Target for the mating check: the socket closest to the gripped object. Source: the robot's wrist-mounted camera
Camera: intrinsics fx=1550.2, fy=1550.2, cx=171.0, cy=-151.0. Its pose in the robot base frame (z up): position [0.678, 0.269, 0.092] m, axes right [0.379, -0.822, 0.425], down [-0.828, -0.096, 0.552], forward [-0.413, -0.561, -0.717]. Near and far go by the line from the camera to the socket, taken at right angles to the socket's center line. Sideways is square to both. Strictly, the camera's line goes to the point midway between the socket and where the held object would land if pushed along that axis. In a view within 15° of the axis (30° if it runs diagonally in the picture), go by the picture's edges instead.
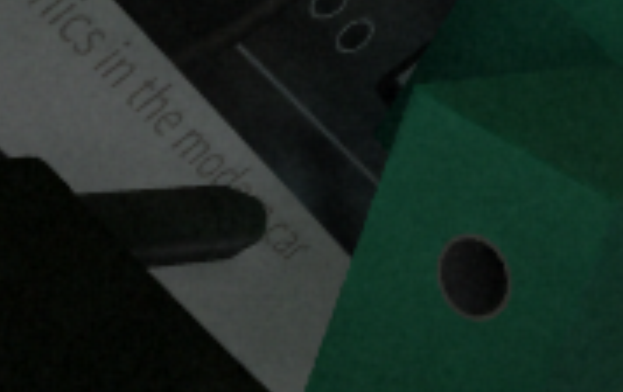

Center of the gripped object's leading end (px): (249, 219)
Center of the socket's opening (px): (473, 277)
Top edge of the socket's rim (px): (463, 239)
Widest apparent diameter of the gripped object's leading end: 60 px
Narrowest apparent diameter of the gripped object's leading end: 43 px
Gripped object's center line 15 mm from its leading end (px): (119, 231)
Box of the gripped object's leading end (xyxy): [227, 189, 271, 249]
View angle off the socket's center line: 33°
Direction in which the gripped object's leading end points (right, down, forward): [0.70, 0.11, 0.71]
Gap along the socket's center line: 29.0 mm
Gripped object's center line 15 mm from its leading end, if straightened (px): (125, 243)
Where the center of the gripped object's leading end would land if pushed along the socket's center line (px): (436, 182)
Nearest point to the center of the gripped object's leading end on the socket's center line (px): (288, 331)
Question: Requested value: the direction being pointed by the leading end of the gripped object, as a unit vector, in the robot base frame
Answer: [-0.12, -0.98, -0.15]
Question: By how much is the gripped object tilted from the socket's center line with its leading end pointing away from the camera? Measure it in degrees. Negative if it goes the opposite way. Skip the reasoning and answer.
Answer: -2
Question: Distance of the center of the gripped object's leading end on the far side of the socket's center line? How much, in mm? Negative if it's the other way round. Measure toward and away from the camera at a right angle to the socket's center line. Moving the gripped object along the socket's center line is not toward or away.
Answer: 1.2
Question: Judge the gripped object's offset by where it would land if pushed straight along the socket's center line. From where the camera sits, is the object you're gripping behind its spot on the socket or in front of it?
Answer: Behind
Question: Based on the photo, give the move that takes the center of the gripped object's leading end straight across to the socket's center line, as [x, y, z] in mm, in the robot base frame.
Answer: [-4.4, -1.4, 8.2]
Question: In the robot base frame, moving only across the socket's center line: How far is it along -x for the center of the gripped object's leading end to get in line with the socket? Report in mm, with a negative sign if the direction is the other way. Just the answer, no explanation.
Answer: 4.4
